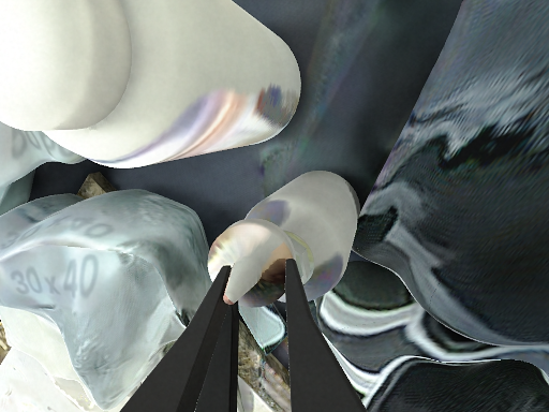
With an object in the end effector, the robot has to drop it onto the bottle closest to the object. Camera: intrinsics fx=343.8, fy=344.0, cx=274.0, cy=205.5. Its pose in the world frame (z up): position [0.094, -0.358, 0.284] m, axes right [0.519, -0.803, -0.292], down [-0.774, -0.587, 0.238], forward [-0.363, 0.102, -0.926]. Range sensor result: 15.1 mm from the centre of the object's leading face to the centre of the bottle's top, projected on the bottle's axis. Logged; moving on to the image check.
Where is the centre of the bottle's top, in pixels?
[276, 269]

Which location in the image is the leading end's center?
[255, 256]

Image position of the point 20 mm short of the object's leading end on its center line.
[245, 274]

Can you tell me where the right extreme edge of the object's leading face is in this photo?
[296, 259]

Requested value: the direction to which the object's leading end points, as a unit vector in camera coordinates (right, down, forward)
[0.17, -0.21, 0.96]

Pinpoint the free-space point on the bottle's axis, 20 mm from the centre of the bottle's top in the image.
[263, 287]

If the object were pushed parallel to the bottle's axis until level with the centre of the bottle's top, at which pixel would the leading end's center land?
[266, 245]

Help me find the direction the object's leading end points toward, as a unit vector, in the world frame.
[-0.10, 0.08, -0.99]

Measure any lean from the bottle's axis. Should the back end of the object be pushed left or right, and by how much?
Left, 7.1°

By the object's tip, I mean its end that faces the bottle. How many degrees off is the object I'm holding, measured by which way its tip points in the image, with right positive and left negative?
-7.1°

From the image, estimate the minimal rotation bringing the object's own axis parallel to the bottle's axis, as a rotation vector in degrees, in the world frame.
[-5, -6, 0]

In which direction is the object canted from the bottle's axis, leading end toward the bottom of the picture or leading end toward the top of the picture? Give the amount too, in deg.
2.0° down

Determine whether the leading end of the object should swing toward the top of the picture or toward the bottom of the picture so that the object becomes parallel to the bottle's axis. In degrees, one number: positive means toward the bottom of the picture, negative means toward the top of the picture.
-2.0

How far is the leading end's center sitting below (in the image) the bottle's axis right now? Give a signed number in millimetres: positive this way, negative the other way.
-12

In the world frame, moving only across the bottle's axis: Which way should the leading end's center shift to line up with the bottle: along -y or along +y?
-y

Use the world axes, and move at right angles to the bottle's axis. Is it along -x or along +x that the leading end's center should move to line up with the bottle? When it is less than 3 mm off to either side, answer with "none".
-x
